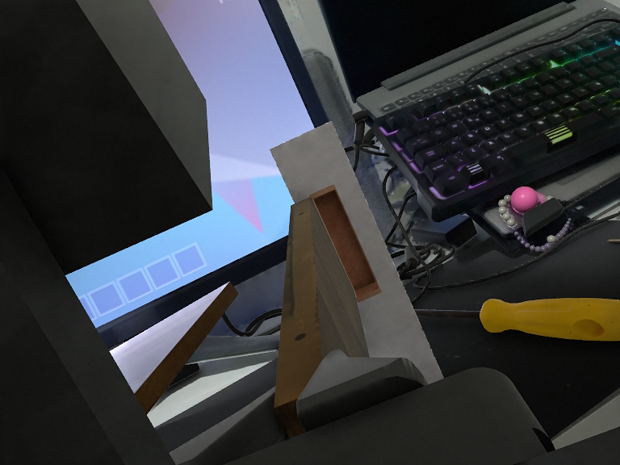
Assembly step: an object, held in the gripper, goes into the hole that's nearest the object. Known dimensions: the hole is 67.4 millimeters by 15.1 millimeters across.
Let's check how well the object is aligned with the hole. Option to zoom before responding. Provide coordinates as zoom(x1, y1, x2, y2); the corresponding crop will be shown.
zoom(240, 110, 470, 340)
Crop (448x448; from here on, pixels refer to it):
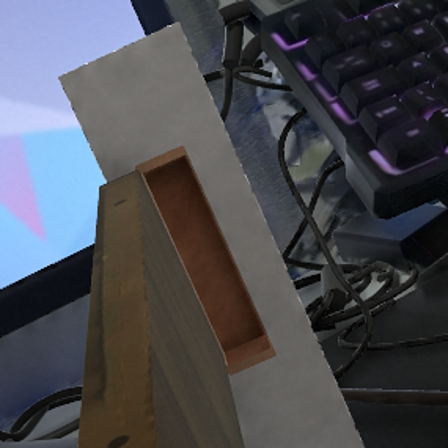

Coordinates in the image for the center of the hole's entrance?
(206, 262)

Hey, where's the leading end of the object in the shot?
(162, 272)

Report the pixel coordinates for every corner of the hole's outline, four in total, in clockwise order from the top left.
(140, 174), (185, 154), (271, 347), (227, 366)

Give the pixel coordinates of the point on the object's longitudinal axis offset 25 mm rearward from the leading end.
(165, 299)

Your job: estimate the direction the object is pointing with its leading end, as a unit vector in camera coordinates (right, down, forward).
[-0.01, -0.28, 0.96]

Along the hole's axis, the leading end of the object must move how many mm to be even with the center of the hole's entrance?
Can't tell exactly when looking along the axis: about 0 to 32 mm. A look from the side would help.

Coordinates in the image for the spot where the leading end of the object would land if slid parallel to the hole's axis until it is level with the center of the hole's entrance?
(162, 266)

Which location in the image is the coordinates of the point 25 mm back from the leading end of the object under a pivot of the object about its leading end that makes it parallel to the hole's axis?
(164, 291)

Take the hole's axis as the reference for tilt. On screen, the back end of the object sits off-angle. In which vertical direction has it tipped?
Down

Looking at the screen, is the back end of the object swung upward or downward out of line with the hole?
downward

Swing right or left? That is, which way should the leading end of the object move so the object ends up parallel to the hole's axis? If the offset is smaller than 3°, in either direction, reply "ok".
ok

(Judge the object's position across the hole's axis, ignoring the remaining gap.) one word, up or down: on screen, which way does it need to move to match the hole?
up

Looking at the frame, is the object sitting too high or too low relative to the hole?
Too low

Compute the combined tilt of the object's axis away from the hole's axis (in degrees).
6
